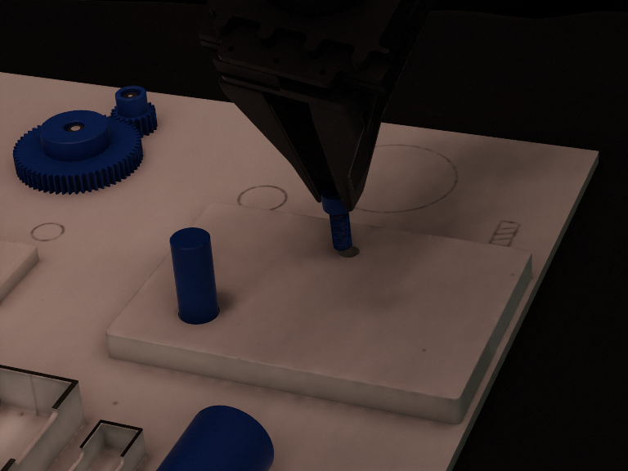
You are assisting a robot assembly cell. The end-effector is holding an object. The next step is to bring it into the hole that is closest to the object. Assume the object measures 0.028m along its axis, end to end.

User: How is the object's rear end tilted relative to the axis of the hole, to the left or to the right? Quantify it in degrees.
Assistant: Left, 3°
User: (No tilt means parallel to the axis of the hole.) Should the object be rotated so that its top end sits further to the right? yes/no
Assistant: yes
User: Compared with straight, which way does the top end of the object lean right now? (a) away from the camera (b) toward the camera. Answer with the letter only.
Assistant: b
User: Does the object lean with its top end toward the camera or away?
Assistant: toward
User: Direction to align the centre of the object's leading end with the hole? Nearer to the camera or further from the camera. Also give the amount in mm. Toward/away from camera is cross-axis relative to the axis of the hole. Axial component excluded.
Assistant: Further, 0.2 mm
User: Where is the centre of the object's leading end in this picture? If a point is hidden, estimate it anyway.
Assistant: [342, 245]
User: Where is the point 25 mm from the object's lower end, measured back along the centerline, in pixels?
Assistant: [336, 197]
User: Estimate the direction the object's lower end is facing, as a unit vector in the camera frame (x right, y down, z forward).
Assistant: [0.11, 0.80, 0.59]
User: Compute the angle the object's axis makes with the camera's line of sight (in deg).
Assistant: 53°
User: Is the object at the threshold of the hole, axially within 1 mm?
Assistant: No
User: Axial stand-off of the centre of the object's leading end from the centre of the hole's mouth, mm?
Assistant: 3.6 mm
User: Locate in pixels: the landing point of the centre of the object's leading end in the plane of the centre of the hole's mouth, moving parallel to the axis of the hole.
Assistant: [343, 252]
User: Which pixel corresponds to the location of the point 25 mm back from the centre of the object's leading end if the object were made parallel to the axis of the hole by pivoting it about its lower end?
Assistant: [339, 195]
